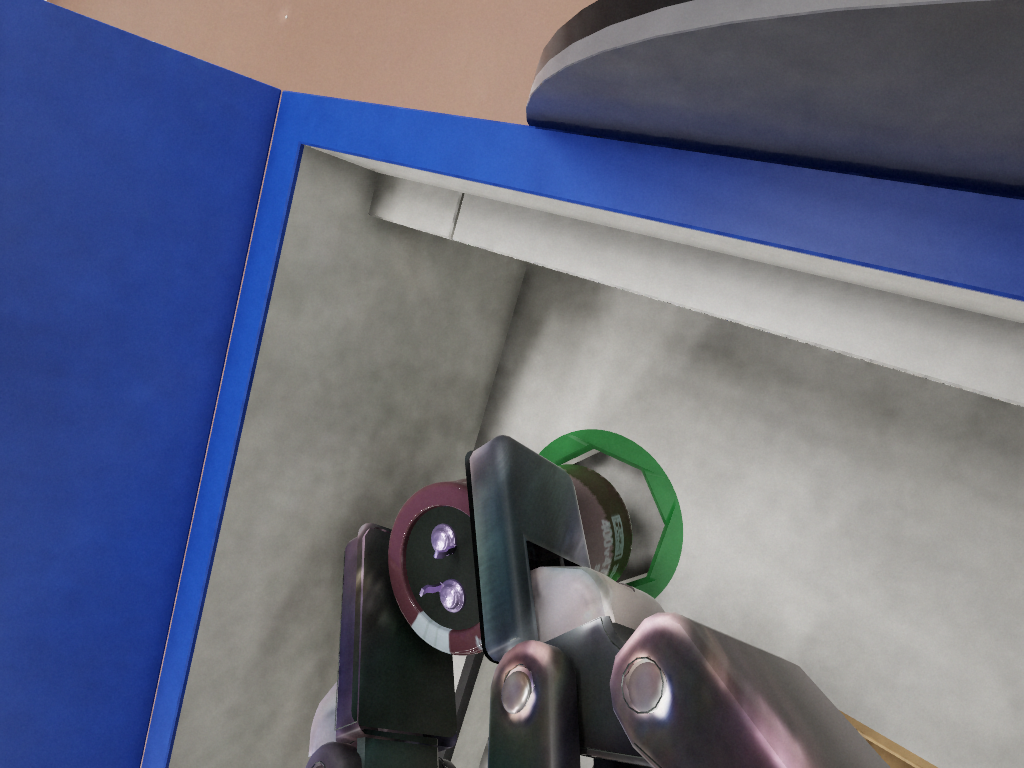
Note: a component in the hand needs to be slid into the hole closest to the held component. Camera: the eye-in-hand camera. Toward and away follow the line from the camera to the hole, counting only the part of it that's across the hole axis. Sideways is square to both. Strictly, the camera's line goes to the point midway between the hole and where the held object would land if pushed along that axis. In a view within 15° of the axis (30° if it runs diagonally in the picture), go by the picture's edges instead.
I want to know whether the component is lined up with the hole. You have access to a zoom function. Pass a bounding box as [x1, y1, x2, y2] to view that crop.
[360, 320, 750, 710]
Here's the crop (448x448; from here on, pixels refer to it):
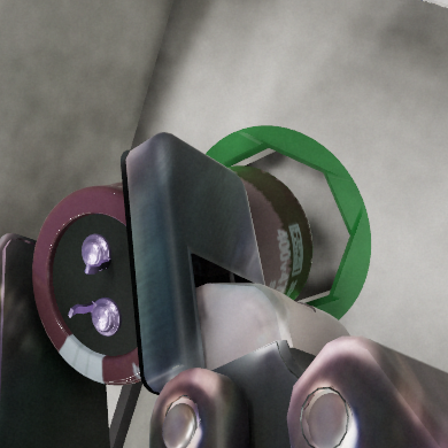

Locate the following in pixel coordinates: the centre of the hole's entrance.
(268, 230)

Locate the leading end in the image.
(247, 239)

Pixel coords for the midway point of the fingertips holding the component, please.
(124, 212)

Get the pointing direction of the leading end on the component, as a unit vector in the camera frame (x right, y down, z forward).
[0.58, 0.03, 0.81]

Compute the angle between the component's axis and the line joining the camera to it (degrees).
31.7°

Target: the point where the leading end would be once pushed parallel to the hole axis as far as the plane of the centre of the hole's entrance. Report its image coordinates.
(259, 235)

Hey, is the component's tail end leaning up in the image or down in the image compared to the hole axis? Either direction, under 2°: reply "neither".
neither

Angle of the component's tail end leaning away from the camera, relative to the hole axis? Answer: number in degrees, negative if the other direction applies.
0.1

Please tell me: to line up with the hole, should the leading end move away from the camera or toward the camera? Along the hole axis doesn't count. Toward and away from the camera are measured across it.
toward

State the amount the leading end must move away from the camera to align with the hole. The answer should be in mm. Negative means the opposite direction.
-2.6
